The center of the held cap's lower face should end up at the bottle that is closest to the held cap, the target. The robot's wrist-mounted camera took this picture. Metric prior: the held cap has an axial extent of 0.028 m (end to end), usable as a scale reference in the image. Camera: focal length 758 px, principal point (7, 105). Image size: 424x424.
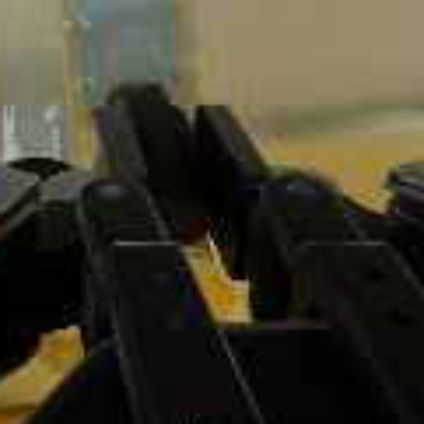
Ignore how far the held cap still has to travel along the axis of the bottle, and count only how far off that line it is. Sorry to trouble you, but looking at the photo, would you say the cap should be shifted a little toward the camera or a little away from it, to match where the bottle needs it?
toward
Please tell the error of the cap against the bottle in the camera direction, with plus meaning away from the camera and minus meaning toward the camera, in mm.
+1.7 mm
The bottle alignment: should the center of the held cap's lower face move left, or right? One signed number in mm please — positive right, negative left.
0.4
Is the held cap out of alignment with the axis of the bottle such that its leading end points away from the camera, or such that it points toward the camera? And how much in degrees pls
Toward, 4°
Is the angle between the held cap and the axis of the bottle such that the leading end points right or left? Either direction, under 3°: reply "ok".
ok
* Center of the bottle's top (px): (138, 70)
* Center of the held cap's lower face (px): (149, 131)
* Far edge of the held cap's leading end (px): (155, 158)
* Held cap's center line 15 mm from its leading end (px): (159, 180)
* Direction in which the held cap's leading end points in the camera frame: [-0.01, -0.69, 0.72]
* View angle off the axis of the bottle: 38°
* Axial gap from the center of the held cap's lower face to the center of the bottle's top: 21.8 mm
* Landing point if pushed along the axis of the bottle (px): (137, 75)
